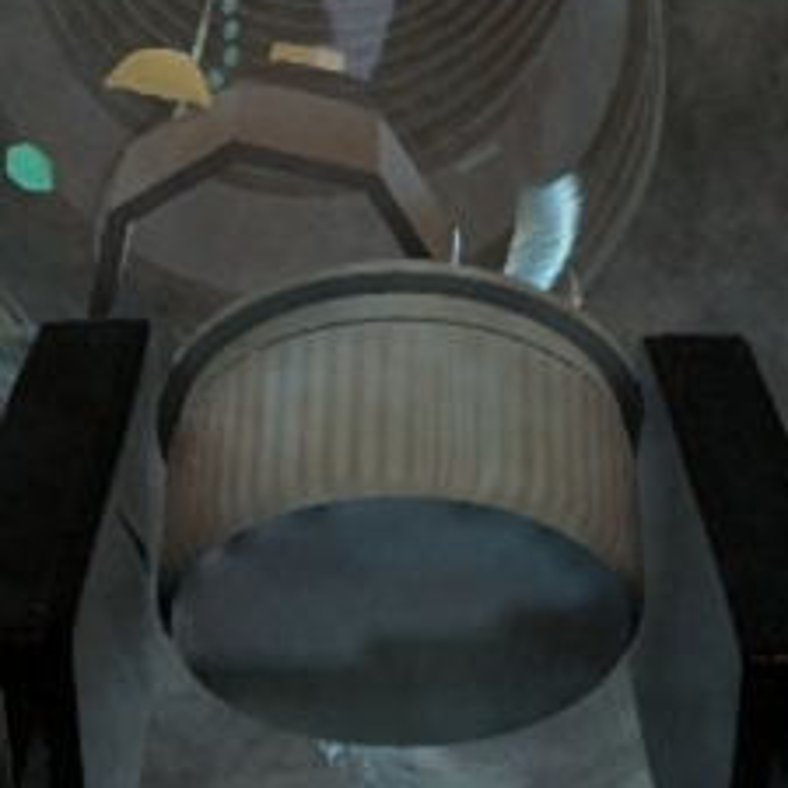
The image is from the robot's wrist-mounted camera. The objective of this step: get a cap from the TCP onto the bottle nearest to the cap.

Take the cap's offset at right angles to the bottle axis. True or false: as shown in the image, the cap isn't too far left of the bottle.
True
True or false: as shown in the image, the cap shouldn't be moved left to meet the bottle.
False
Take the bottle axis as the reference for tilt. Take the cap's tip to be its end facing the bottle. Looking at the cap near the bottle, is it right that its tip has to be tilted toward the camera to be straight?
No
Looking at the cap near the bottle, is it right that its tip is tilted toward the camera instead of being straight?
Yes
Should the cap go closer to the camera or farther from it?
Closer
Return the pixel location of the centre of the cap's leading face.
(401, 424)
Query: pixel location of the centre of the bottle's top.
(267, 316)
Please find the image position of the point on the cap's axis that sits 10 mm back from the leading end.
(401, 554)
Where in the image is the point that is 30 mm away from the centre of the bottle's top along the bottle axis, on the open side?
(240, 565)
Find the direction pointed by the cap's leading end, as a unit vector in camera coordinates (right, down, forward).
[0.00, -0.79, 0.62]
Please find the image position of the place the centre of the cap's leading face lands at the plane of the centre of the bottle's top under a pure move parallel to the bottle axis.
(399, 367)
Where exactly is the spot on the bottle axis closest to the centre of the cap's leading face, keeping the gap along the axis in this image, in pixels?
(261, 371)
